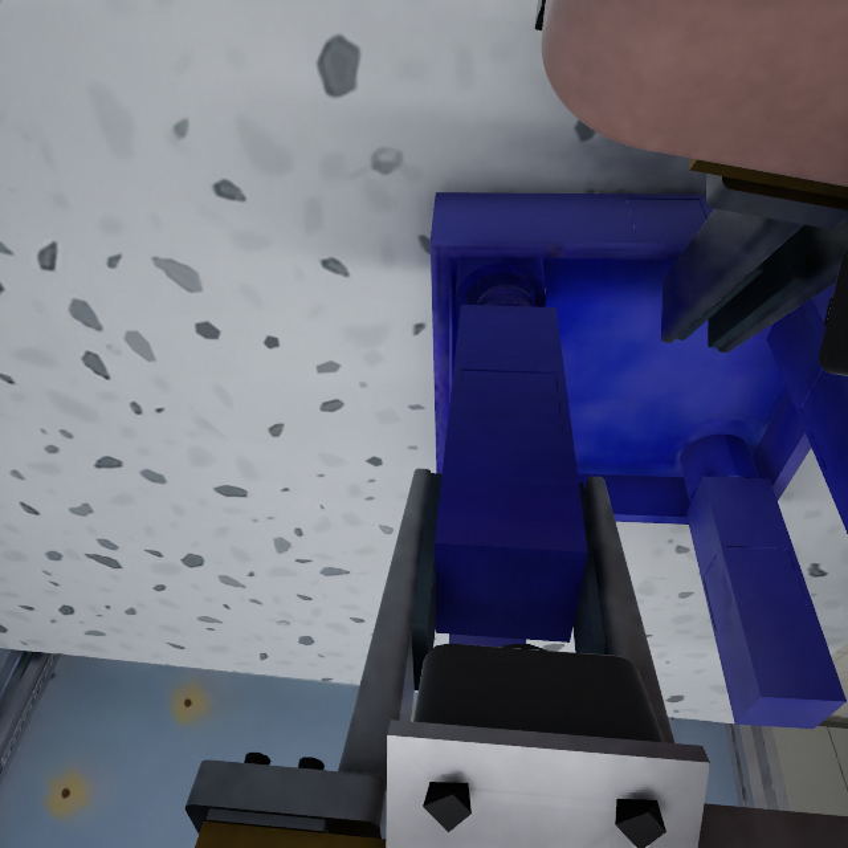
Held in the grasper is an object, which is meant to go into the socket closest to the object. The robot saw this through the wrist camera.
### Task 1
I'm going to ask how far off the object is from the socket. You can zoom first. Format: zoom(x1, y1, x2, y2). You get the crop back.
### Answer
zoom(330, 220, 610, 500)
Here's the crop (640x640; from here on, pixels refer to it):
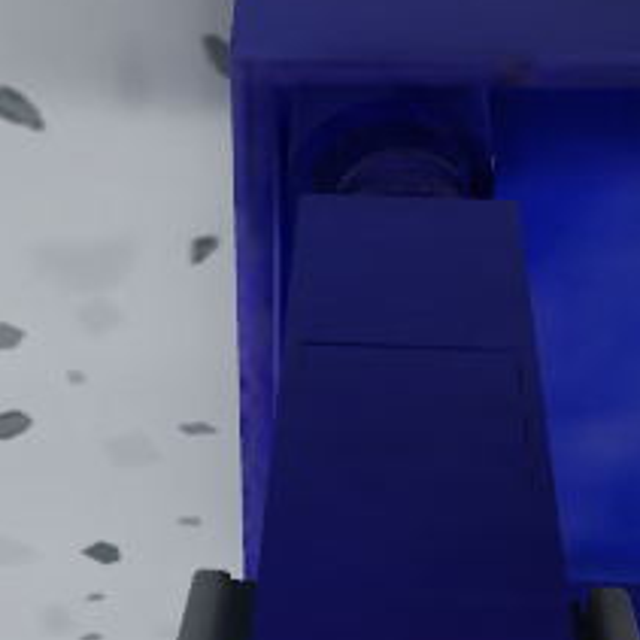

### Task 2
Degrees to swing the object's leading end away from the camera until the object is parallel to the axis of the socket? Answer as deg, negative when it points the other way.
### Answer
-10

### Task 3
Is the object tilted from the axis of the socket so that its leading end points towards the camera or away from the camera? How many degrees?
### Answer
Away, 10 deg
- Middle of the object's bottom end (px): (401, 205)
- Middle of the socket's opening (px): (390, 187)
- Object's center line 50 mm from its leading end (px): (402, 389)
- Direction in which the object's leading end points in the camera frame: [0.09, -0.61, 0.79]
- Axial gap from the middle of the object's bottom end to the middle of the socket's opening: 0.48 cm
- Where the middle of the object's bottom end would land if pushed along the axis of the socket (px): (401, 186)
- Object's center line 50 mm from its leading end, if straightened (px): (406, 440)
